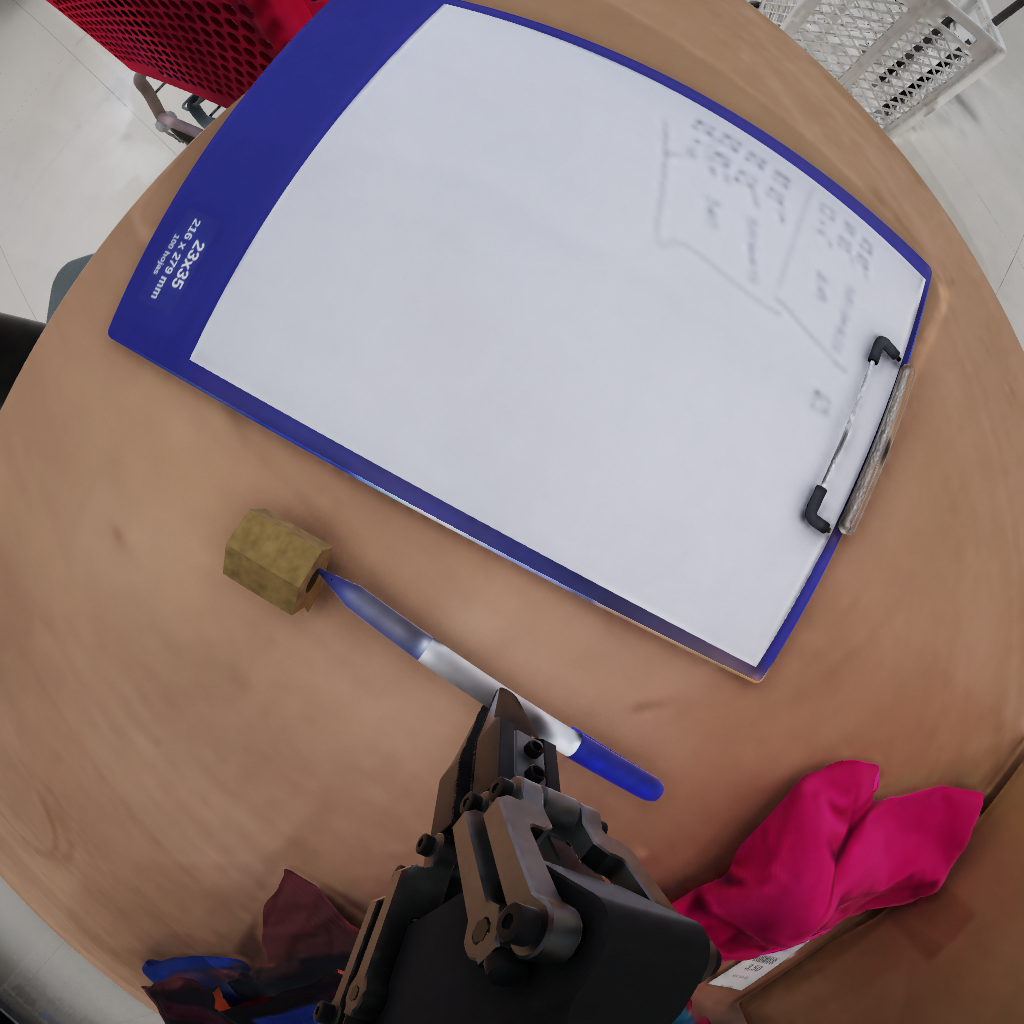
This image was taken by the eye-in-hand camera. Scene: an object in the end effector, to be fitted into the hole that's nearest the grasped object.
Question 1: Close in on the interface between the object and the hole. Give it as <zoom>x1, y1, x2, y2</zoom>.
<zoom>290, 510, 420, 640</zoom>
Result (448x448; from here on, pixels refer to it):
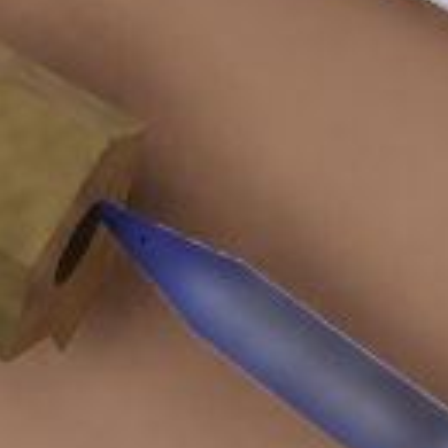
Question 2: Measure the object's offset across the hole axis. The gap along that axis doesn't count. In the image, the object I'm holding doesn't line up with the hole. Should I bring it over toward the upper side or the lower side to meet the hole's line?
lower
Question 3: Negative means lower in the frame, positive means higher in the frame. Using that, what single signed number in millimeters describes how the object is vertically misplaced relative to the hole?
+5 mm
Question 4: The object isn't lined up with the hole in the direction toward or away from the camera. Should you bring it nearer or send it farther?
Farther
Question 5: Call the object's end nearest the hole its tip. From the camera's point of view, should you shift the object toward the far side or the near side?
The far side
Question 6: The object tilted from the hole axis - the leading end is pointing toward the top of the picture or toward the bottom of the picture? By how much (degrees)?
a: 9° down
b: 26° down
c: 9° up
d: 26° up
c
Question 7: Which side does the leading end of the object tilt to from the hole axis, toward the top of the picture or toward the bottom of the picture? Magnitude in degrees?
Up, 9°
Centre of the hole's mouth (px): (78, 243)
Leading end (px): (97, 204)
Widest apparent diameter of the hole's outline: 97 px
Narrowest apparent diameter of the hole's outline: 20 px
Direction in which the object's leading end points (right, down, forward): [-0.81, -0.59, -0.04]
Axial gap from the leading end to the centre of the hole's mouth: 0 mm
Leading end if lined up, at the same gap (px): (82, 245)
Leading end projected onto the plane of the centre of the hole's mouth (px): (93, 202)
